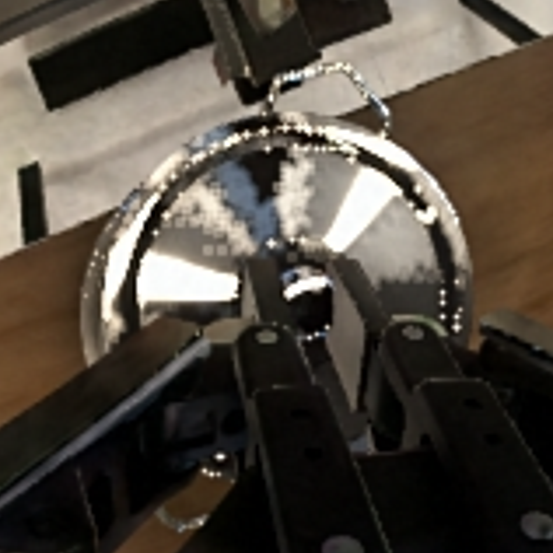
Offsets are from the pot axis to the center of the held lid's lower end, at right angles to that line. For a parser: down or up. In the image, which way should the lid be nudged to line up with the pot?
down
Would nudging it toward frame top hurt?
Yes
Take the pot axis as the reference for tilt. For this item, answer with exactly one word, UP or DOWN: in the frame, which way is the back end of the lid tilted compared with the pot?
UP
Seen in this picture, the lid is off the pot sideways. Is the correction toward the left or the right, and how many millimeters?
Toward the left, 7 mm
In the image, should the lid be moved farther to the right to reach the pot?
No
